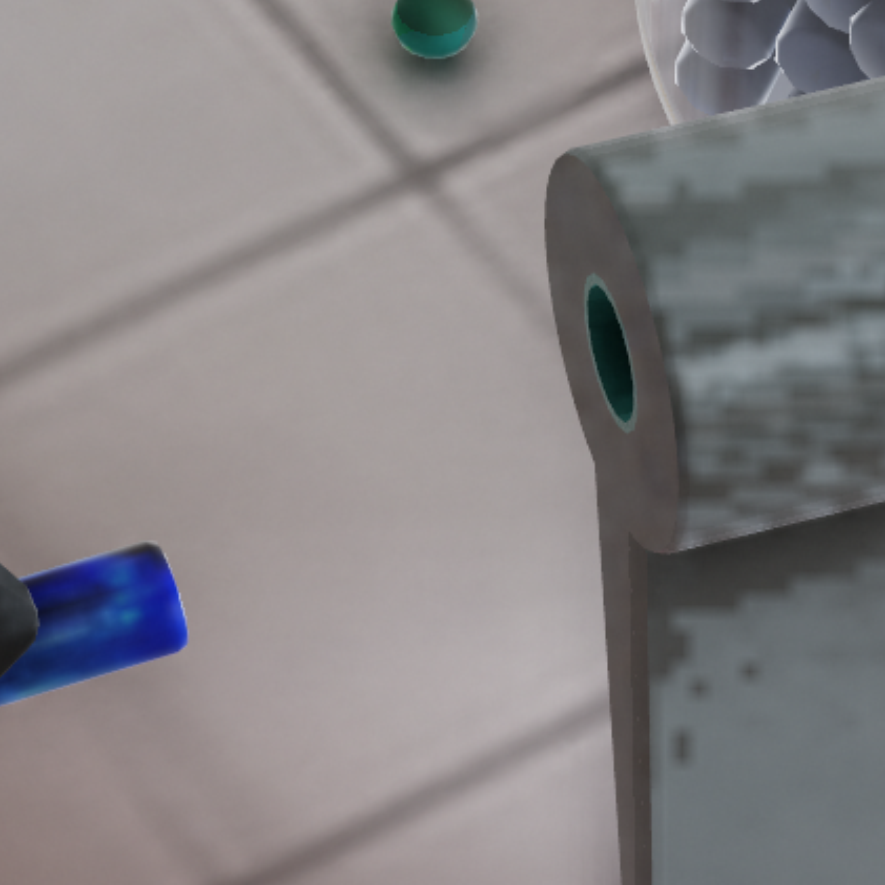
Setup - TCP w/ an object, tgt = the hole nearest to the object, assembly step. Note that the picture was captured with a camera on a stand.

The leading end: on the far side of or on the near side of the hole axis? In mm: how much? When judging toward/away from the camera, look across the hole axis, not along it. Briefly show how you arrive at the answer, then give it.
Leading end at (174, 592), hole at (610, 353)
Gap along the axis ≈ 30.5 mm
Pushed straight in, it lands at (629, 483)
Its miss has a component of 11.6 px to the far side
Scale that way ≈ 3.72 px/mm
Offset = 11.6 / 3.72 = 3.1 mm
Final answer: 3.1 mm to the far side
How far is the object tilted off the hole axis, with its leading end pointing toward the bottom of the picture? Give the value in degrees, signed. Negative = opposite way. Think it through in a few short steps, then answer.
Leading end at (174, 592)
10 mm back along its center line: (23, 638)
If it were straight, that would be at (22, 629)
The difference has a component of 9.1 px toward the bottom of the picture
At about 15.87 px/mm, that's 9.1 / 15.87 = 0.6 mm
Its back end leans asin(0.6 / 10) = 3° that way, so its leading end points toward the top of the picture
Final answer: -3
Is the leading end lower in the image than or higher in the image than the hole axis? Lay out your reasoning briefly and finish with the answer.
Leading end at (174, 592), hole at (610, 353)
Gap along the axis ≈ 30.5 mm
Pushed straight in, it lands at (629, 483)
Its miss has a component of 130.6 px toward the bottom of the picture
Scale that way ≈ 15.65 px/mm
Offset = 130.6 / 15.65 = 8.3 mm
Final answer: Lower
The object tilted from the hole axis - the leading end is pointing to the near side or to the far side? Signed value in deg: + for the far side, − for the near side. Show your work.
If it were straight, the object would be seen about 79° from end-on
It's seen about 84° from end-on
Its back end leans 84 - 79 = 5° to the far side, so its leading end points to the near side
Final answer: -5
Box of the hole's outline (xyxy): [587, 283, 633, 422]
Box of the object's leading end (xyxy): [156, 536, 192, 649]
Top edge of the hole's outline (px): (593, 283)
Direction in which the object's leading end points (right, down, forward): [0.94, -0.29, 0.16]
